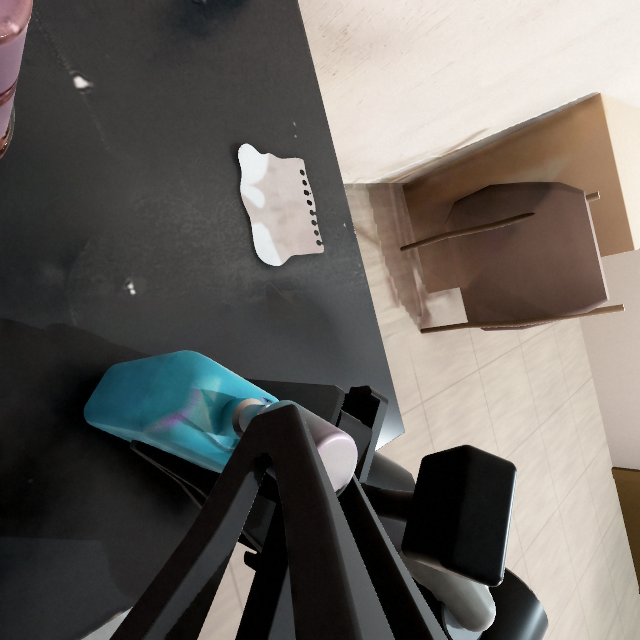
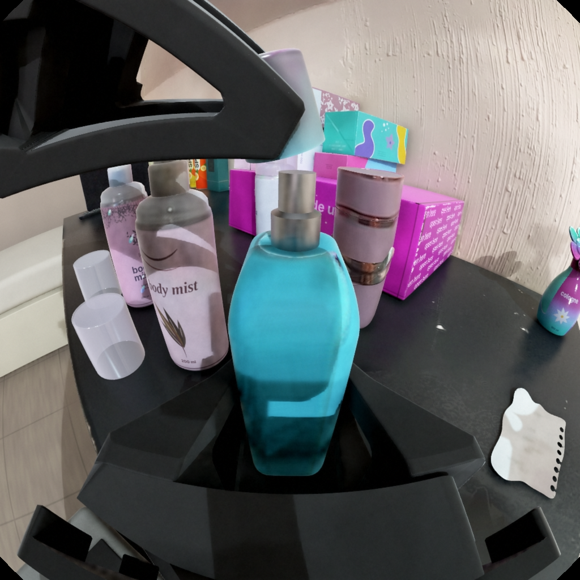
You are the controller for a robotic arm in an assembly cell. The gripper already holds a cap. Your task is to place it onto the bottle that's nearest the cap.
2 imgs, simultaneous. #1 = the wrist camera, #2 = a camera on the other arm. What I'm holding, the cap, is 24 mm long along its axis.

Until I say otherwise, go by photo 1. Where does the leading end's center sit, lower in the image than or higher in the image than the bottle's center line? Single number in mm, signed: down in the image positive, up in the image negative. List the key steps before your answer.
Leading end at [277, 433], bottle at [268, 420]
Gap along the axis ≈ 6.6 mm
Pushed straight on, it lands at [266, 431]
Its miss has a component of 11.1 px down in the image
Scale that way ≈ 3.25 px/mm
Offset = 11.1 / 3.25 = 3.4 mm
So: 3.4
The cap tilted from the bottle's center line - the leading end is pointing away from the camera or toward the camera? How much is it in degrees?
Toward, 7°
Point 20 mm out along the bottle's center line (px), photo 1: [307, 424]
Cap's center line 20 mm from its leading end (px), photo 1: [320, 463]
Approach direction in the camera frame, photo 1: [-0.64, 0.13, 0.76]
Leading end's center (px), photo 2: [284, 147]
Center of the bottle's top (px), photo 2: [297, 171]
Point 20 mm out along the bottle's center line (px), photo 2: [299, 98]
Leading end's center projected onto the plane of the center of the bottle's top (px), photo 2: [284, 171]
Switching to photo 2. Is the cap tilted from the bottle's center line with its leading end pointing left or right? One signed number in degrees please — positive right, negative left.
16
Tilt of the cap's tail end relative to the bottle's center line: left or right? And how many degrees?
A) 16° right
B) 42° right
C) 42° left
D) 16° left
D
